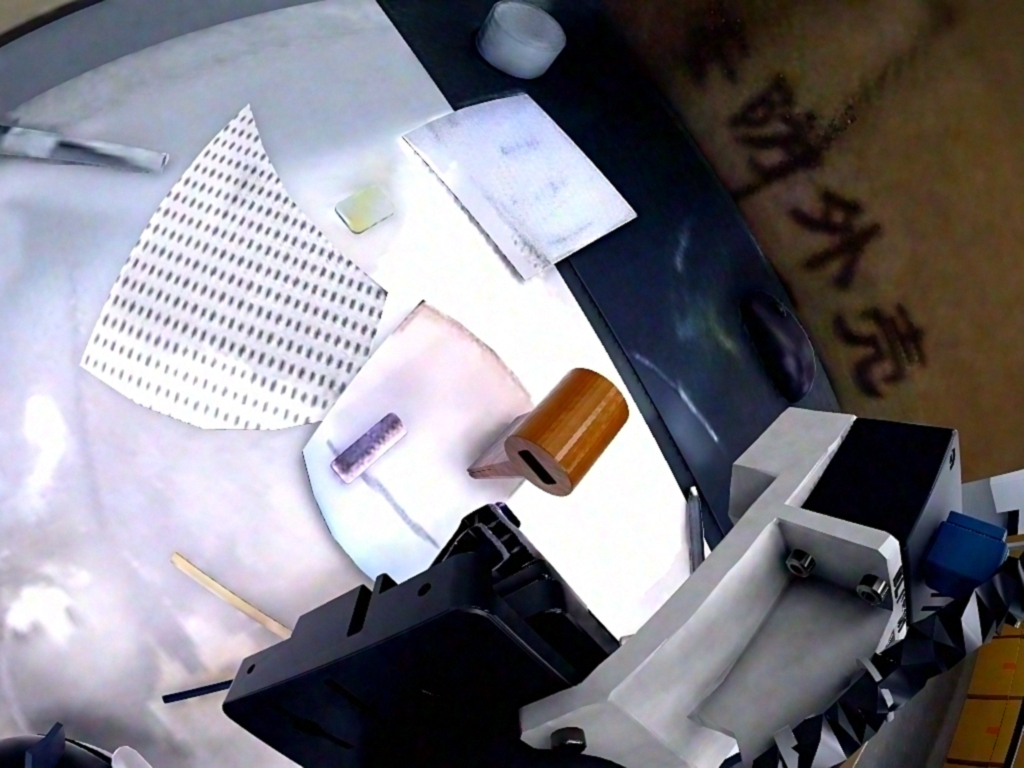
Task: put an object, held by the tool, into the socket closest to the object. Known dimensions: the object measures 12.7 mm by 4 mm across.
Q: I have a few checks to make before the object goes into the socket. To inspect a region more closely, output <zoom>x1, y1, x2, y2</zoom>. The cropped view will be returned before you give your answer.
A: <zoom>470, 410, 600, 540</zoom>
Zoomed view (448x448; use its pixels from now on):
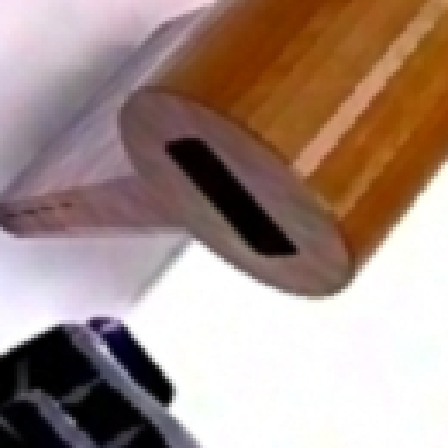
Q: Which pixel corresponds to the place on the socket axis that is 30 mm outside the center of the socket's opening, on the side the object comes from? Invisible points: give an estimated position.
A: (51, 402)
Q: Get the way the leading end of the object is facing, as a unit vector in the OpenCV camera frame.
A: [0.62, -0.62, 0.47]
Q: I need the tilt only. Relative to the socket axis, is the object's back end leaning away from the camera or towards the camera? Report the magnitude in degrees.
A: 0°
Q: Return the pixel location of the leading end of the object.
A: (140, 350)
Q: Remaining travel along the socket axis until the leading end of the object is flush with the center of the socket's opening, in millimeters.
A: 18.7 mm
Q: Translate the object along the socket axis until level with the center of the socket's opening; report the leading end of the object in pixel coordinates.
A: (246, 226)
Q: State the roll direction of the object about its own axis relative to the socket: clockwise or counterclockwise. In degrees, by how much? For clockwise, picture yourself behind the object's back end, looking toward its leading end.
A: 8° clockwise
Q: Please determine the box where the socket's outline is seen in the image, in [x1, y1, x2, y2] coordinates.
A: [159, 135, 303, 257]
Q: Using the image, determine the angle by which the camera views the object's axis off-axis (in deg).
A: 73
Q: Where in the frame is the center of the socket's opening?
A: (230, 199)
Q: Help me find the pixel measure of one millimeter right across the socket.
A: 9.3
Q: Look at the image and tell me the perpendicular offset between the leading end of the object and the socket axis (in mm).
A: 4.3
